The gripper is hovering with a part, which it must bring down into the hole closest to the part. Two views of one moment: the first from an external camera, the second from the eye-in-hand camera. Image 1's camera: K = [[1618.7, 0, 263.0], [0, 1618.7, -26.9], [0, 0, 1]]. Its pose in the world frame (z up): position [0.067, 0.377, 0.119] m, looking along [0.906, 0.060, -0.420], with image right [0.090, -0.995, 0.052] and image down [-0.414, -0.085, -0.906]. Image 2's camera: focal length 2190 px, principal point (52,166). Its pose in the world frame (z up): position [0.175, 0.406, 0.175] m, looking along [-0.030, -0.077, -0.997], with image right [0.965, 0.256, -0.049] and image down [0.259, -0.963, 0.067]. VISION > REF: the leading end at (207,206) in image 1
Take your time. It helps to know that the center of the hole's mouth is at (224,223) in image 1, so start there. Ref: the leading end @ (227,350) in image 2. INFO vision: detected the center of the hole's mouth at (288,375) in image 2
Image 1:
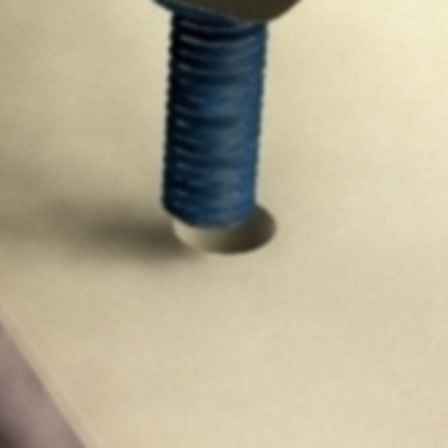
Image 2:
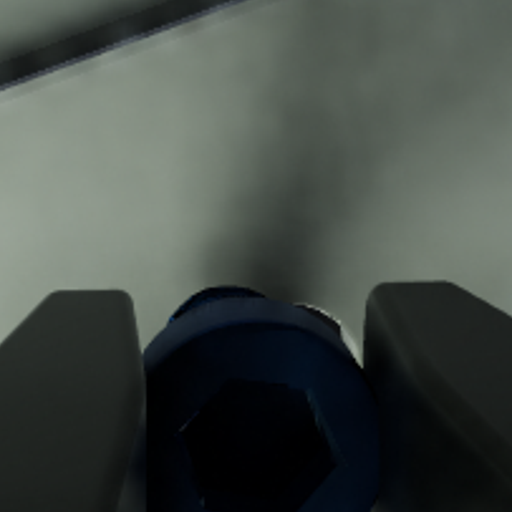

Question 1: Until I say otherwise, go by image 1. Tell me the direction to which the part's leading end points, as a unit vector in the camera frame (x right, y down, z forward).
[-0.07, 0.91, 0.40]
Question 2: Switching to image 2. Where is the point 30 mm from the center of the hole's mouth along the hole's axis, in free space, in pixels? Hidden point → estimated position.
(324,474)
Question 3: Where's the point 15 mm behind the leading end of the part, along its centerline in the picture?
(240,397)
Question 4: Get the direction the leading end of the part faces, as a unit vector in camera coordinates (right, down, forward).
[0.03, -0.09, 1.00]
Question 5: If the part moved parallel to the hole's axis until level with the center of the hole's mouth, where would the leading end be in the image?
(224,339)
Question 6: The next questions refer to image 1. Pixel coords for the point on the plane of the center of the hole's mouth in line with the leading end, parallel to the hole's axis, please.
(205,250)
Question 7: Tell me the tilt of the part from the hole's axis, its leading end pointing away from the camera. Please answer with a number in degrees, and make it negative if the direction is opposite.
-1
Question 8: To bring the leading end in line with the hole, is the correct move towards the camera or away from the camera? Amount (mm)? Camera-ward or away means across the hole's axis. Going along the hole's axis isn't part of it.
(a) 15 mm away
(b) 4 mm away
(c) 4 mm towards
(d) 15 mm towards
b
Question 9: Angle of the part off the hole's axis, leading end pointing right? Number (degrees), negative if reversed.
-1
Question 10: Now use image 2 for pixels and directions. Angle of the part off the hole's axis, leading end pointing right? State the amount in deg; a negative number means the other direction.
-1
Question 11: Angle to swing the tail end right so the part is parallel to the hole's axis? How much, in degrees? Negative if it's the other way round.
-1
